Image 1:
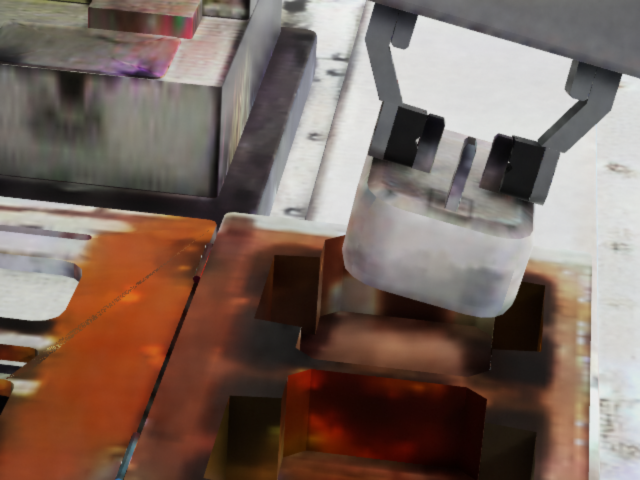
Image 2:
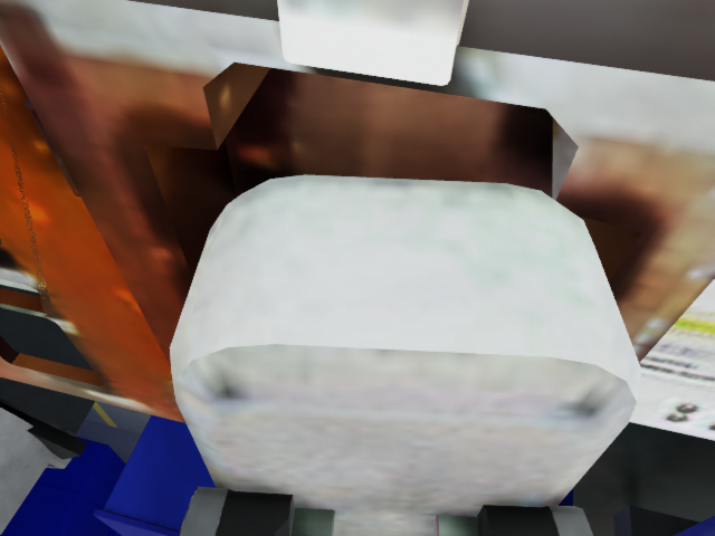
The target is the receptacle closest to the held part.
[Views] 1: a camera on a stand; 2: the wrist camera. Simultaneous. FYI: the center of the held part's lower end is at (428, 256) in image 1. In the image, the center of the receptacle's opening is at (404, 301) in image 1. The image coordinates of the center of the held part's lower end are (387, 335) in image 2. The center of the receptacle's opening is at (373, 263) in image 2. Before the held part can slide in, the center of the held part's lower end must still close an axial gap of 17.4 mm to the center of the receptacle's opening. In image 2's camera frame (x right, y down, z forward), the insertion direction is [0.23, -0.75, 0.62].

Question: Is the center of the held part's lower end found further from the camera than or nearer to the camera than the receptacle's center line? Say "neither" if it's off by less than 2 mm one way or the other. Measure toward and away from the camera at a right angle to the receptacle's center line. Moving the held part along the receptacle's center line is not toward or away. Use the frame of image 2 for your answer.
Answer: neither
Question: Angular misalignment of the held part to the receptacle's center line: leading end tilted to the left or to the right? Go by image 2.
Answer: left
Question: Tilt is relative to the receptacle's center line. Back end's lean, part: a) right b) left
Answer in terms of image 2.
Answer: a
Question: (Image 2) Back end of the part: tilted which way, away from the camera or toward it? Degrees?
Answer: Toward the camera, 5°
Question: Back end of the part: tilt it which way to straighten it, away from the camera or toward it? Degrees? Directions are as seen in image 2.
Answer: Away from the camera, 5°
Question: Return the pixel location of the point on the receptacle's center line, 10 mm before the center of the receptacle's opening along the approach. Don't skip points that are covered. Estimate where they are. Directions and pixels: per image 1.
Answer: (406, 274)
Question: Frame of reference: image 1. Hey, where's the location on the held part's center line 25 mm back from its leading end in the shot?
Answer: (450, 187)
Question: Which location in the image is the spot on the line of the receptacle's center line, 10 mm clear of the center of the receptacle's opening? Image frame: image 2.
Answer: (362, 300)
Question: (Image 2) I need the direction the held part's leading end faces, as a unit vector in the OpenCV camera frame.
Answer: [0.04, -0.73, 0.68]
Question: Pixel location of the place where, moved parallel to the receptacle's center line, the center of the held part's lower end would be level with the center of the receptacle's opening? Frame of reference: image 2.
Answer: (403, 267)
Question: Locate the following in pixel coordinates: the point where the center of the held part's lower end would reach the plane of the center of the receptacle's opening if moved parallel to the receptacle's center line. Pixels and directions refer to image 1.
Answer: (424, 302)
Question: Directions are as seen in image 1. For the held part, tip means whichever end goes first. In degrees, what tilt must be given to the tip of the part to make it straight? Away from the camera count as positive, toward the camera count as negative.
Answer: +3°
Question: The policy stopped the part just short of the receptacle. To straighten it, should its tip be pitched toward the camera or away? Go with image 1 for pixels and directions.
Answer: Its tip should be pitched away from the camera.
